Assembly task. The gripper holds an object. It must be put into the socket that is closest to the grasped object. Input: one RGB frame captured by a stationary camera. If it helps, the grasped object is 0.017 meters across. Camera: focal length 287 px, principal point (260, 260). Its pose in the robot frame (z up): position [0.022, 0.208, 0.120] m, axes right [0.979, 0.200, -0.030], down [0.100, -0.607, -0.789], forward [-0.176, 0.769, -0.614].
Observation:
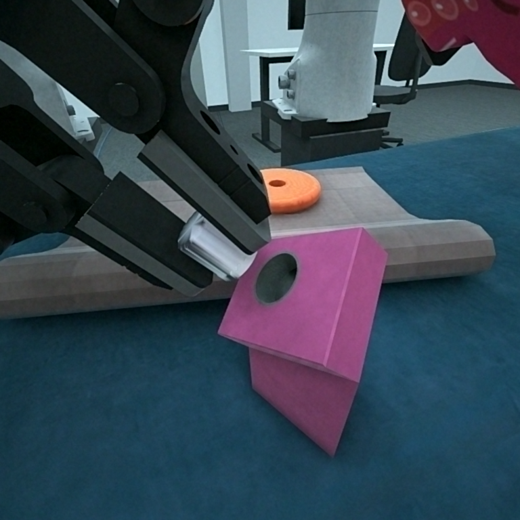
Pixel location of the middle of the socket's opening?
(275, 277)
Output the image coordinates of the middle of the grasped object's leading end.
(239, 257)
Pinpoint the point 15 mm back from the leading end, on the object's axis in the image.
(201, 230)
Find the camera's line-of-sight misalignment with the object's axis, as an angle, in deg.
63 deg
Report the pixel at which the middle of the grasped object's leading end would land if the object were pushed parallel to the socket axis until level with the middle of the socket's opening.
(275, 280)
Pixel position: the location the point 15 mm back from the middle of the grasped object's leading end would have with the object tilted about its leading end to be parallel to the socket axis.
(201, 232)
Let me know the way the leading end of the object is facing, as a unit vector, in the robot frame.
[0.64, 0.23, -0.73]
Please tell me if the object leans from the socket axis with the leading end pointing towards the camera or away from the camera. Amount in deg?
towards, 3 deg
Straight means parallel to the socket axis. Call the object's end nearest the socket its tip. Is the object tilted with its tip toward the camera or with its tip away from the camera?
It's tilted 3° with its tip toward the camera.
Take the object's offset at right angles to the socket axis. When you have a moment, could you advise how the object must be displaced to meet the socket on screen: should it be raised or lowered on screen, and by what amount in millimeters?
Raised, 0.9 mm
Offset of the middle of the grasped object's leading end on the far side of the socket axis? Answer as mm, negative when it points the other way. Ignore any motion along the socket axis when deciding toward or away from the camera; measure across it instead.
-1.3
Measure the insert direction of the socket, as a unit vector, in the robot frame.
[0.63, 0.28, -0.73]
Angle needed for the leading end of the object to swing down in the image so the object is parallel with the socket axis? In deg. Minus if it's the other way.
-1
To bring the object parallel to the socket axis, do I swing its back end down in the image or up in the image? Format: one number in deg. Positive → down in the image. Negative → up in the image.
1
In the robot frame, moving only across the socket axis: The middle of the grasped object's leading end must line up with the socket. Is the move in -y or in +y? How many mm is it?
+y, 1.5 mm
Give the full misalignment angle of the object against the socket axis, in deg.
3 deg
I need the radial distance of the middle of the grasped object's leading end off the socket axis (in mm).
1.6 mm
